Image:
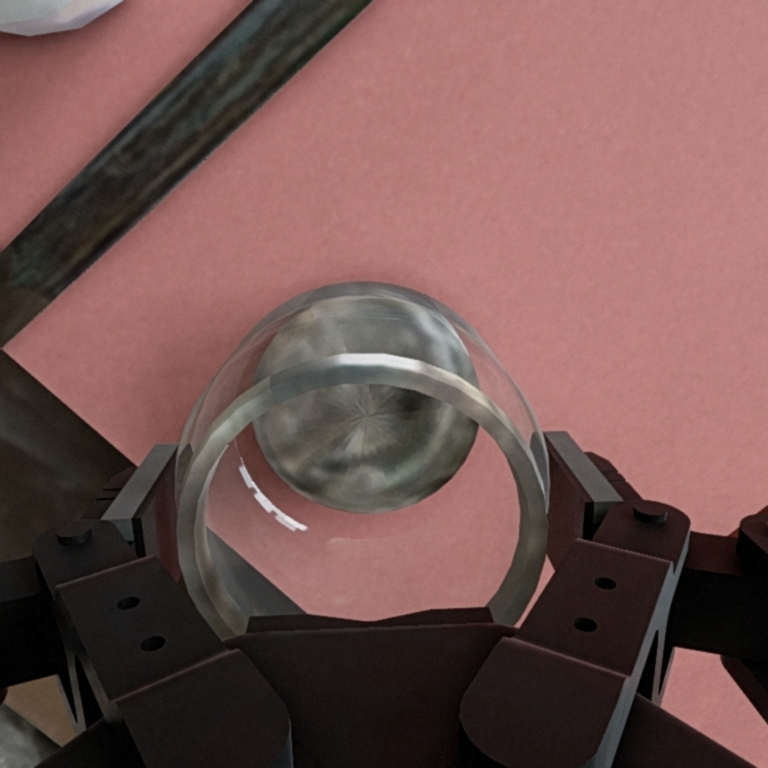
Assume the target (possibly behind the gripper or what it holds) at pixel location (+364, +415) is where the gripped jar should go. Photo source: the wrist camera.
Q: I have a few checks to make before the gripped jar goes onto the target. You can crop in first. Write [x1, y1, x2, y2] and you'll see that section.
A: [160, 230, 550, 620]
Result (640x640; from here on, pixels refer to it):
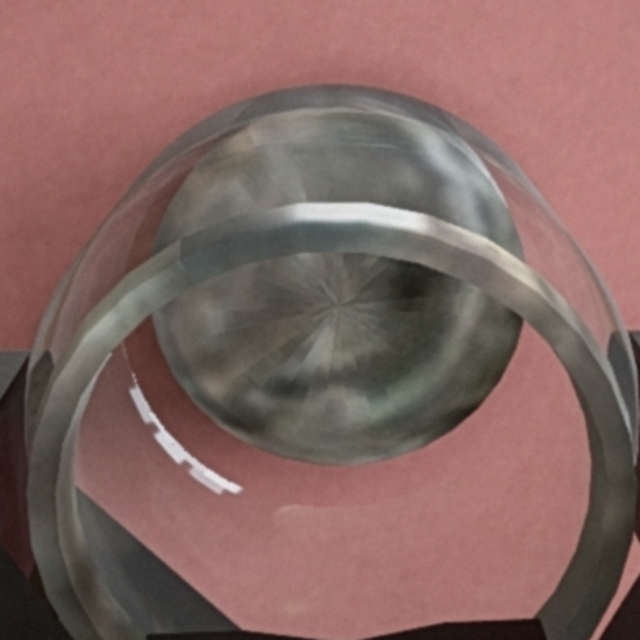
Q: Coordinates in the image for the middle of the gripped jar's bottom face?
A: (334, 317)
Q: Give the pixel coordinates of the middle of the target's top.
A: (336, 304)
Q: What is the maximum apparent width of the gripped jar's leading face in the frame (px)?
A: 444 px
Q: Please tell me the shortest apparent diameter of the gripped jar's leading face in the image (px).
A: 417 px
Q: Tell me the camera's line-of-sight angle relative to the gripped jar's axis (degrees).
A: 20 degrees
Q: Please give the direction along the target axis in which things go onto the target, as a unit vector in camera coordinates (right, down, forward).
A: [0.00, -0.29, 0.96]
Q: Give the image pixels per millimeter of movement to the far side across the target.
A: 5.3
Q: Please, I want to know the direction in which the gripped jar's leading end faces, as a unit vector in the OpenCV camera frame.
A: [-0.03, -0.28, 0.96]
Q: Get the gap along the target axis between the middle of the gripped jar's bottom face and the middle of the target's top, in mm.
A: 21.0 mm
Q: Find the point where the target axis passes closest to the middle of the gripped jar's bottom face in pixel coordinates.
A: (333, 346)
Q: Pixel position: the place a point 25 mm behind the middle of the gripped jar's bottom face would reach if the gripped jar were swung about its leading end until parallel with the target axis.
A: (329, 379)
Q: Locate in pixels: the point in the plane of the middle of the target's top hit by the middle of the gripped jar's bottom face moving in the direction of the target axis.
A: (337, 277)
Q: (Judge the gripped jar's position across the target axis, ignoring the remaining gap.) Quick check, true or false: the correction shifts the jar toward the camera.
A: False
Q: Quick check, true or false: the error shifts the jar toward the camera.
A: True
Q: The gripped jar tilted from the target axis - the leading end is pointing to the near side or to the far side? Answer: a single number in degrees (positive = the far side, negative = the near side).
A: 0
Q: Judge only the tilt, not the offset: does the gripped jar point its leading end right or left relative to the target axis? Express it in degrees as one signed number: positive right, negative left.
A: -1
